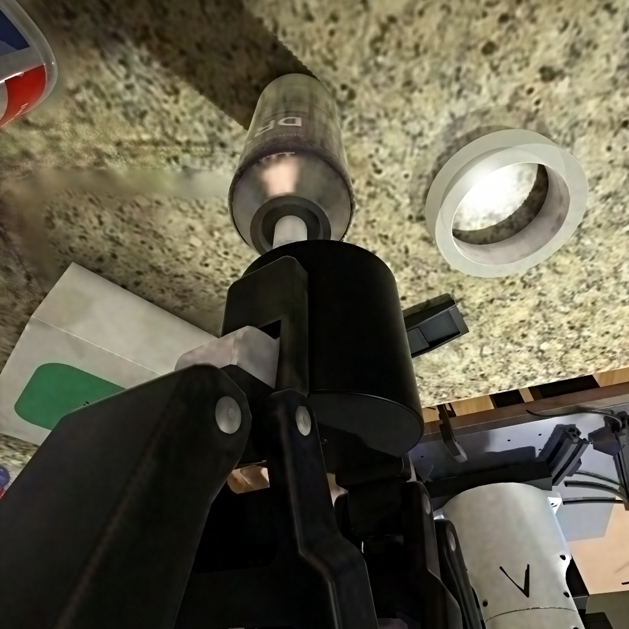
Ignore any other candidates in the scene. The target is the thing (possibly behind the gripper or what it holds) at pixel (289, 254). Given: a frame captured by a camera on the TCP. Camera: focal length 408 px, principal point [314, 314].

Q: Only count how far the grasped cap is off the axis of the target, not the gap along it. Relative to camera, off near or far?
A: Far
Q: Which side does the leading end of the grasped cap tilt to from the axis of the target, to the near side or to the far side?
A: near side
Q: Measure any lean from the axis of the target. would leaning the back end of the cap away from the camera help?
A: no
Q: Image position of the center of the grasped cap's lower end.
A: [317, 300]
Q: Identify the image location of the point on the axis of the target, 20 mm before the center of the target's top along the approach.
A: [287, 290]
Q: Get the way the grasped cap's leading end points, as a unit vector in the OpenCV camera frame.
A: [-0.03, -0.78, 0.63]
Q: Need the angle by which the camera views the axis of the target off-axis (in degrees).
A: 33
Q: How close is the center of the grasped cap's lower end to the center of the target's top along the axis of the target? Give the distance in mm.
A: 17 mm
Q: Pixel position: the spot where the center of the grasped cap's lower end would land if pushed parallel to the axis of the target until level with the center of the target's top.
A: [316, 270]
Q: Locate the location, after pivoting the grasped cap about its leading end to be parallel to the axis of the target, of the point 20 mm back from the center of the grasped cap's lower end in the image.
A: [318, 343]
